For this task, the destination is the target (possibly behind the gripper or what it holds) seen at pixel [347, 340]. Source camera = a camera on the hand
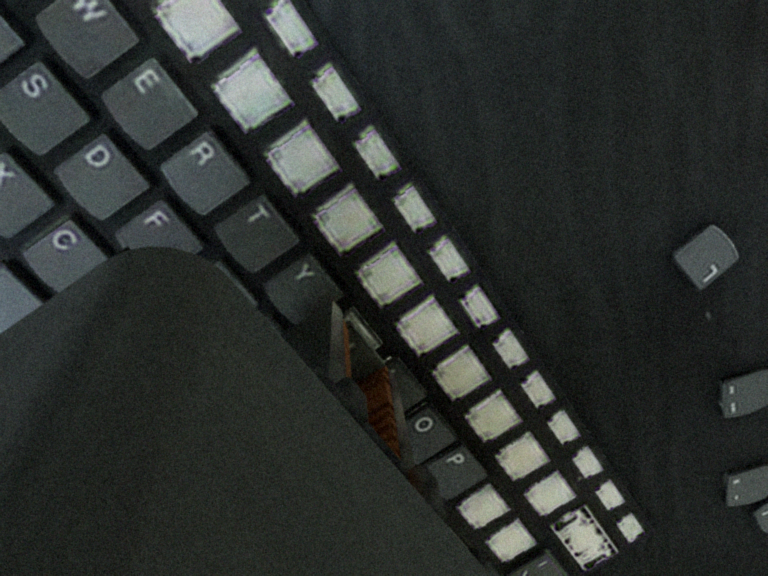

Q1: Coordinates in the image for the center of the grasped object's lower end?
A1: [342, 358]
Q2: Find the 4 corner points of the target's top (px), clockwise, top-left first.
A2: [311, 336], [354, 307], [383, 344], [341, 371]
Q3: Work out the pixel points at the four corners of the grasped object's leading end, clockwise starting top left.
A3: [297, 352], [350, 319], [386, 364], [334, 394]
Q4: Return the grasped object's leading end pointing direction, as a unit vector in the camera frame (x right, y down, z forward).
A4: [-0.07, -0.46, 0.89]
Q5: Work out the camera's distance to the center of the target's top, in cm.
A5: 20.6 cm
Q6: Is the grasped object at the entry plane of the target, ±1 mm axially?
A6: no
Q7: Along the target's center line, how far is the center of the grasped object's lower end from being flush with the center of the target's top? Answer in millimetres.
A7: 14 mm
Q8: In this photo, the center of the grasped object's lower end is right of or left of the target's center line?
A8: left
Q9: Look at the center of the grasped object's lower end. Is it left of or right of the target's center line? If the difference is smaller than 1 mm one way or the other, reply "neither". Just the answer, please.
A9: left
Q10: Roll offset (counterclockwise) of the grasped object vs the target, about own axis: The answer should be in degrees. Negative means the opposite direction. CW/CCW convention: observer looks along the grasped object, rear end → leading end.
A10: 1
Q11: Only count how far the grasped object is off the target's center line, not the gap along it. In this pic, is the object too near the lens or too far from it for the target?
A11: Too near
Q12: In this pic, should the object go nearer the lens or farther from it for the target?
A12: Farther
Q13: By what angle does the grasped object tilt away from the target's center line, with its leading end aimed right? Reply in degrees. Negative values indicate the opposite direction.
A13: 7
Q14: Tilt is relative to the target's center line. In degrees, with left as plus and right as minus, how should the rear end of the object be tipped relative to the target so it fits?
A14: -7°
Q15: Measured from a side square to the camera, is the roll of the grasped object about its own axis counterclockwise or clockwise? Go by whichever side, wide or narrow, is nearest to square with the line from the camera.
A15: counterclockwise
